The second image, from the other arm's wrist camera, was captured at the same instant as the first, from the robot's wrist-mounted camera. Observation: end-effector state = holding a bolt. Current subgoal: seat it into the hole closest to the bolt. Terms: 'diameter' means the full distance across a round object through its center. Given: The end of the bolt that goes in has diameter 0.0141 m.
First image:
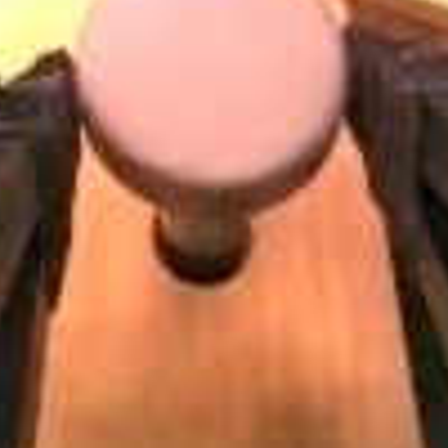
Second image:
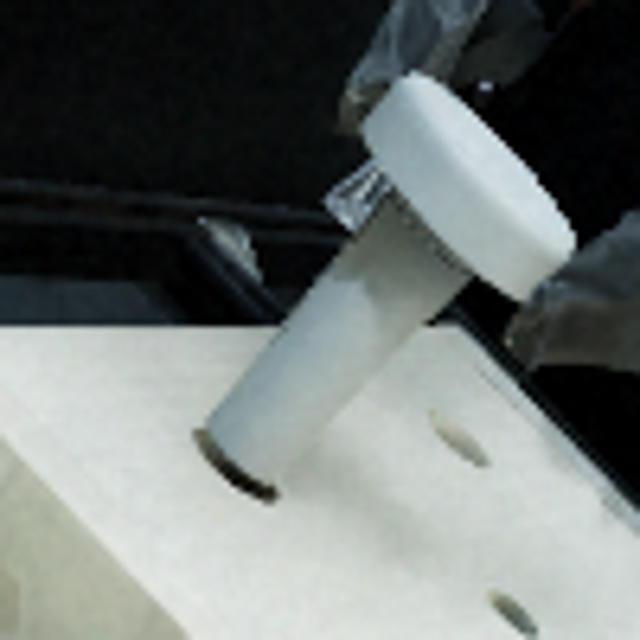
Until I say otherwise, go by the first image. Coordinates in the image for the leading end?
(203, 213)

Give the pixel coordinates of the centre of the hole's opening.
(202, 234)

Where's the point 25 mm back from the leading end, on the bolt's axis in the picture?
(206, 152)

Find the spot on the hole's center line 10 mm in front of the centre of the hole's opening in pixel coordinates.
(206, 209)

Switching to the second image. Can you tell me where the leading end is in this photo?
(239, 451)

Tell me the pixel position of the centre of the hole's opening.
(236, 465)

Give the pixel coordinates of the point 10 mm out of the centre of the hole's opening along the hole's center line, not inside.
(275, 414)

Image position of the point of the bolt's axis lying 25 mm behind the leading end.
(348, 326)

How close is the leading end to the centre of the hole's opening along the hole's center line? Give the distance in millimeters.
2.6 mm

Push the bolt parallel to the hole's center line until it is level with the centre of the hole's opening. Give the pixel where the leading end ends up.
(229, 464)

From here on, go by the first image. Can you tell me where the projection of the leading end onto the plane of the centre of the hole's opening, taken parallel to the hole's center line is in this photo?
(202, 220)

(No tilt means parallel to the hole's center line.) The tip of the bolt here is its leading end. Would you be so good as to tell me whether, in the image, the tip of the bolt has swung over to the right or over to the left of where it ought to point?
It has swung 2.3° over to the right.

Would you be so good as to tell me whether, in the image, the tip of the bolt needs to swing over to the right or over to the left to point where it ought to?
It needs to swing 2.3° over to the left.

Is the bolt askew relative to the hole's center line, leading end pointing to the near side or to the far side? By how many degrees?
3.8° to the far side

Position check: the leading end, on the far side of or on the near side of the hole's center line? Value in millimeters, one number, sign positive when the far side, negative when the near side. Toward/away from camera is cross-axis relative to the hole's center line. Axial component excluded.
2.3

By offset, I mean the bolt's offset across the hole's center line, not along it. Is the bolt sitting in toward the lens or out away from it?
out
